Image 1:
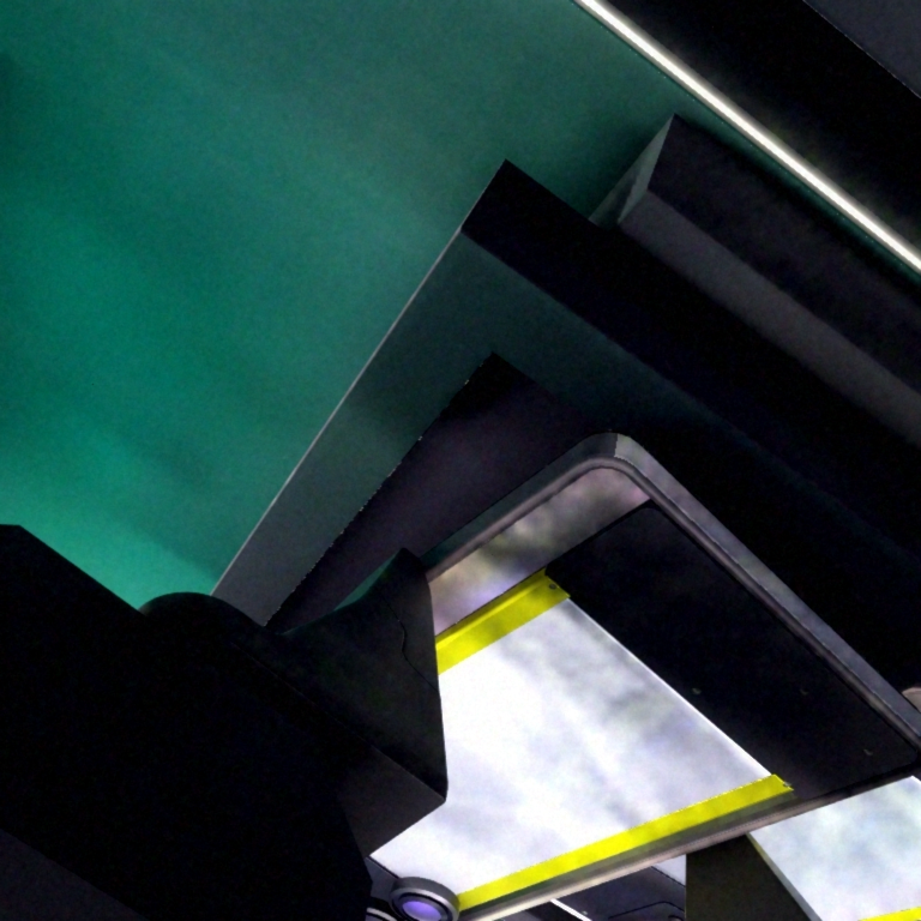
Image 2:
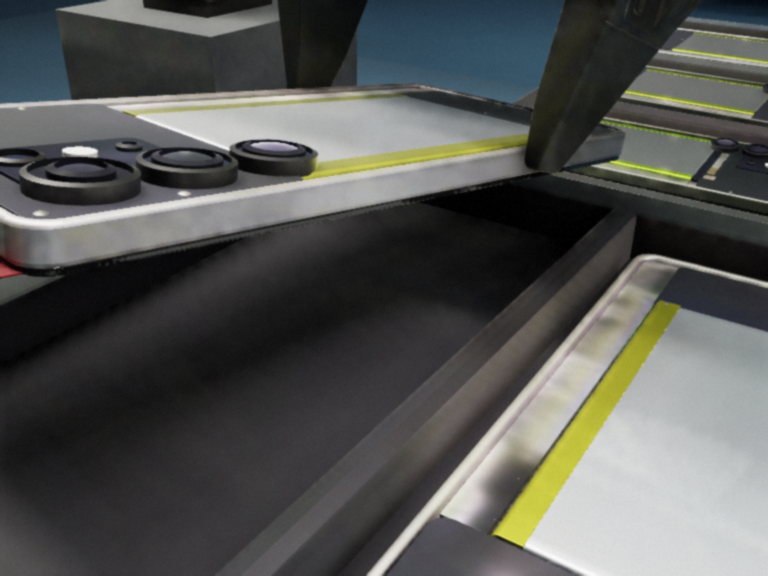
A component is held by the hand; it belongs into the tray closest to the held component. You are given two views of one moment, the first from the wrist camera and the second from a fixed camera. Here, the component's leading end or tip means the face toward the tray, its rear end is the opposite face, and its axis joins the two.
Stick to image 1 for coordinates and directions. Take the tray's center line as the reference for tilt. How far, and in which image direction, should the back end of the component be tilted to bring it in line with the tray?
3° to the left
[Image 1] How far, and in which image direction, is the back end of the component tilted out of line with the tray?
3° to the right
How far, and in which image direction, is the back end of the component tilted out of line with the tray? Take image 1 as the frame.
3° to the right
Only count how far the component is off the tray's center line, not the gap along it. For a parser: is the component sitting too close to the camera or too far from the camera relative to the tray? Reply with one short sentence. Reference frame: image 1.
It is too close to the camera.
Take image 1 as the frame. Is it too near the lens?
Yes
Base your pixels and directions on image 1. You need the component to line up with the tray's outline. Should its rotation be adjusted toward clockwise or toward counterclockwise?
It should be adjusted toward counterclockwise.
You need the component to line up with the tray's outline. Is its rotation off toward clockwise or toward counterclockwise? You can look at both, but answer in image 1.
It's off toward clockwise.
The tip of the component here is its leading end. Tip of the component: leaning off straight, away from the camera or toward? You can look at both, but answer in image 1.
Away
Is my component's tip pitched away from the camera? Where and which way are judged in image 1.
Yes.
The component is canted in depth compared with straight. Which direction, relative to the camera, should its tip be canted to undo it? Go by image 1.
Toward the camera
